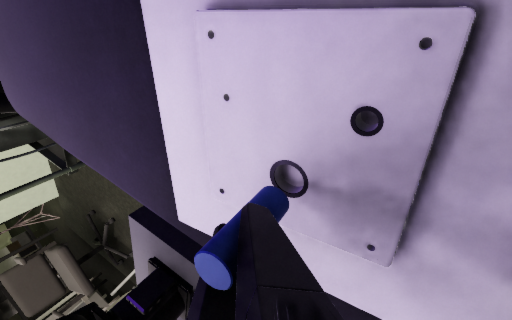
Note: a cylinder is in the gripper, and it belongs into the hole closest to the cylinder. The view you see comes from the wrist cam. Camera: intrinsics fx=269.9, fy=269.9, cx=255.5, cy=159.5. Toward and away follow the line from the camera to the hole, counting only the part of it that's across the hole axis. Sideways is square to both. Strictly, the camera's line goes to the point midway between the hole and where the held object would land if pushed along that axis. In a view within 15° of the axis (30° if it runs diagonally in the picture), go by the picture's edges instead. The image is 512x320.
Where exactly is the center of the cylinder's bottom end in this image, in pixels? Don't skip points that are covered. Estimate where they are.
(274, 200)
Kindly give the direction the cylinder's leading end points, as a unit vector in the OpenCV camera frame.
[0.48, -0.37, 0.80]
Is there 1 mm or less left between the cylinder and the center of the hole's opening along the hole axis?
no
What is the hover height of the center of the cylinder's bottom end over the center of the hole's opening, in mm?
15.3
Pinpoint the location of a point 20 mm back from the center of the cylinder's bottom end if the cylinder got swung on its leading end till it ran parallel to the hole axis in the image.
(251, 224)
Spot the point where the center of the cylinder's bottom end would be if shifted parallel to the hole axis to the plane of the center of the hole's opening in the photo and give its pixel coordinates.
(287, 185)
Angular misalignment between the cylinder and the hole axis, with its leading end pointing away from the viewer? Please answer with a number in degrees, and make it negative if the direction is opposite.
4
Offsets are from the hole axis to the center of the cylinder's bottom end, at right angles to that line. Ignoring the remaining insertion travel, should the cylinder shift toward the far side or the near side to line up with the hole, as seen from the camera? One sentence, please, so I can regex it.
It should shift toward the near side.
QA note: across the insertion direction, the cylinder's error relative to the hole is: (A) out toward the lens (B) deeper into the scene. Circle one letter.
B
